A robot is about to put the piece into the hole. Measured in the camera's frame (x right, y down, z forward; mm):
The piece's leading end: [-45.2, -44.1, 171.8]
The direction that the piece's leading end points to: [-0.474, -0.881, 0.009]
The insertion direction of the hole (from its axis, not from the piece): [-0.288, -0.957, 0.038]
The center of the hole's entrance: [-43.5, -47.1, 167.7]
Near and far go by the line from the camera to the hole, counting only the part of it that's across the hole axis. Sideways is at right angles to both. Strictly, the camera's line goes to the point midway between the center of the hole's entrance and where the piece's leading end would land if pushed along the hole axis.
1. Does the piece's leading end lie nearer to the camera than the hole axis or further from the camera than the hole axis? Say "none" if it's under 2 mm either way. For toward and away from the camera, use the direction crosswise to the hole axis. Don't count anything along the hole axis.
further
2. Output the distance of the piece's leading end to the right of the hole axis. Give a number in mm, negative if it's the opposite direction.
-2
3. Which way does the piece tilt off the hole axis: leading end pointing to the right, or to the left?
left
